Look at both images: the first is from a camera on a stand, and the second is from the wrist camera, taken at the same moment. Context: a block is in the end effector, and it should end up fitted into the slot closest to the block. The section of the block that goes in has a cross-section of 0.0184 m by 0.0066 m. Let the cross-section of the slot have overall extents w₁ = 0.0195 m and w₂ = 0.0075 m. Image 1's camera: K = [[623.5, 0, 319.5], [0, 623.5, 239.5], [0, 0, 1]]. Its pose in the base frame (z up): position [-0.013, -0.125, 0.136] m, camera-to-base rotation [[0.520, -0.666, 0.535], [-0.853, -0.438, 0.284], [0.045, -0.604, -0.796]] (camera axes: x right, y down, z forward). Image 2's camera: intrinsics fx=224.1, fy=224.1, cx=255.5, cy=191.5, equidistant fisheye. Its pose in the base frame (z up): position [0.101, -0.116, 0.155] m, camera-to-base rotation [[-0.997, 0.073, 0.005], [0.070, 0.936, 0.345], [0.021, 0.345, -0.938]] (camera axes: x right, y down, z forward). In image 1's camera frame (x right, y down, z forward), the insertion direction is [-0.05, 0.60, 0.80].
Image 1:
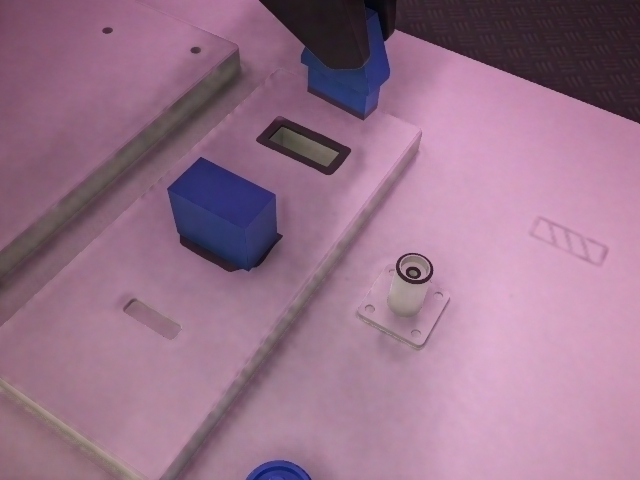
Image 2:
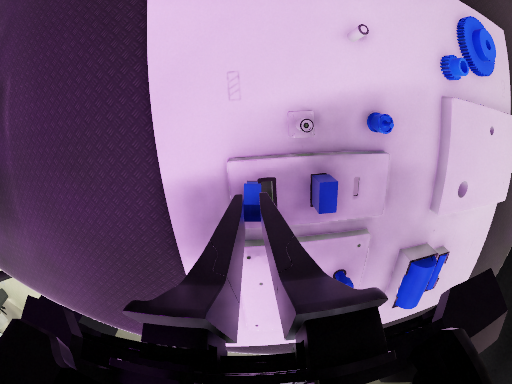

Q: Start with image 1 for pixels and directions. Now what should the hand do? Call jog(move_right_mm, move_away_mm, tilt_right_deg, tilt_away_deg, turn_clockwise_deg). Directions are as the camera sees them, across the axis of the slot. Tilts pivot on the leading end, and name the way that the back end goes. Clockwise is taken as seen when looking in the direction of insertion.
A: jog(-9.5, -6.2, 0, 0, -5)

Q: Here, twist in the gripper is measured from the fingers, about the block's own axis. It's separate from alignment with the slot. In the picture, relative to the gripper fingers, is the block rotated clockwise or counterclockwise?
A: It's rotated clockwise.

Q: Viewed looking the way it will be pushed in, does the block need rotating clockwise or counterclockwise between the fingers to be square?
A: counterclockwise

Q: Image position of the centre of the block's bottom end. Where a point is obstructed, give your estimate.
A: (341, 99)

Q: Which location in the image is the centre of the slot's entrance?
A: (303, 144)

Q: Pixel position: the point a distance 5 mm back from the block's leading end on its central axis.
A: (343, 84)

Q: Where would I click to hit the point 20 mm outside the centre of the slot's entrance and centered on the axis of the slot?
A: (305, 86)

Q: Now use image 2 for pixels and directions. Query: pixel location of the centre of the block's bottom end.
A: (252, 194)

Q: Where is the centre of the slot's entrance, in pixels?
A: (267, 195)

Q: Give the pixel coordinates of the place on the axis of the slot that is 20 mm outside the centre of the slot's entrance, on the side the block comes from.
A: (269, 207)

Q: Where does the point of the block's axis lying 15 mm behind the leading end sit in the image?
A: (252, 204)

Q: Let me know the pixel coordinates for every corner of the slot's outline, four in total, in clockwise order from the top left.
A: (261, 181), (272, 180), (273, 207), (262, 208)

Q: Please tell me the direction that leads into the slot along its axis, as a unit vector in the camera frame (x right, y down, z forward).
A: [-0.02, -0.34, 0.94]

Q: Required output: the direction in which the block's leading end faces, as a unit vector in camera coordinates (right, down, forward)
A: [-0.02, -0.35, 0.94]

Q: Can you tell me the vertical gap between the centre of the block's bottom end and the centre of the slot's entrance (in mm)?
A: 11.5

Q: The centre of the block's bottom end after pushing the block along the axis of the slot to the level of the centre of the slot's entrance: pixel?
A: (252, 188)

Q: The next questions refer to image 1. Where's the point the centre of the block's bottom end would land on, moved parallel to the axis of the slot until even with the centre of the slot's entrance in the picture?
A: (338, 131)

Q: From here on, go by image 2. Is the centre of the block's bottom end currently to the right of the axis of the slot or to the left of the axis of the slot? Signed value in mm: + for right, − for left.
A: -9.8

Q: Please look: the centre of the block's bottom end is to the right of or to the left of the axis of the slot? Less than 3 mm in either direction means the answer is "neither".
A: left
